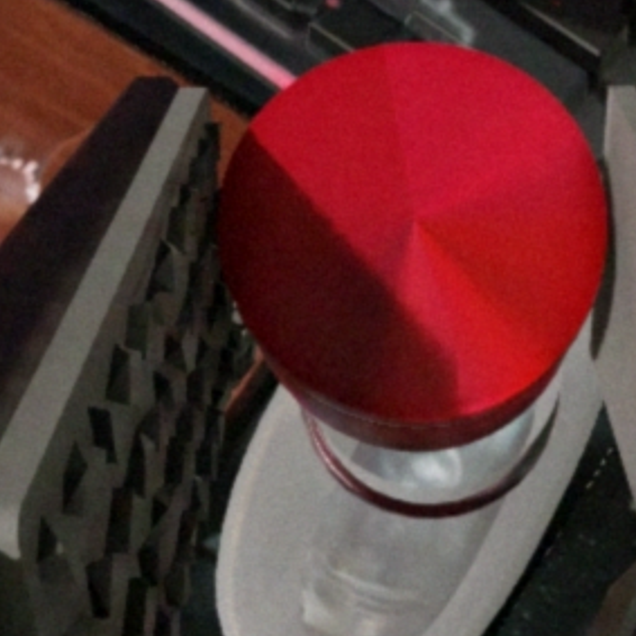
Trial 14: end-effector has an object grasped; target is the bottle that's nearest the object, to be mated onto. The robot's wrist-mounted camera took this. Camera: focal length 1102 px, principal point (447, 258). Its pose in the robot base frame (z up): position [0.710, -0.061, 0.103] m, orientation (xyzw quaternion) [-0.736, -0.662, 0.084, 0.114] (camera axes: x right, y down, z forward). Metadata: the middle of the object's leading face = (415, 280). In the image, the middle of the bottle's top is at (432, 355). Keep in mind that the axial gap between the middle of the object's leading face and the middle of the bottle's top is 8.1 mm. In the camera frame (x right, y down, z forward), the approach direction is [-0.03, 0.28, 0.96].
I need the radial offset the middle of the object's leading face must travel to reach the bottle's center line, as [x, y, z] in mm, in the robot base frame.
[5.3, 1.1, 0.0]

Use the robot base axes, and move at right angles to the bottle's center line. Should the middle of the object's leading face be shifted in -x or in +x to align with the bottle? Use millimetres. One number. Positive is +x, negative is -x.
5.3

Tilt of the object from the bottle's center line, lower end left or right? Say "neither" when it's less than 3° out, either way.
neither

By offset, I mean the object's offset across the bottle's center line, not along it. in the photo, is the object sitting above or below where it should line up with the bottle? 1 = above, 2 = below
1

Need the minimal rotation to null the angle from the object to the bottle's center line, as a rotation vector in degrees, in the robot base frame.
[0, 0, 0]

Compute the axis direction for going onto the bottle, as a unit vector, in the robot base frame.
[0.00, 0.00, -1.00]

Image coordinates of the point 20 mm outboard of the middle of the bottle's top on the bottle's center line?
(436, 305)

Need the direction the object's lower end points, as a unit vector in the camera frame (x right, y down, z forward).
[-0.03, 0.27, 0.96]

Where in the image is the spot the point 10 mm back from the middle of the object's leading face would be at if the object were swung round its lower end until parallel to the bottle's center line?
(415, 248)
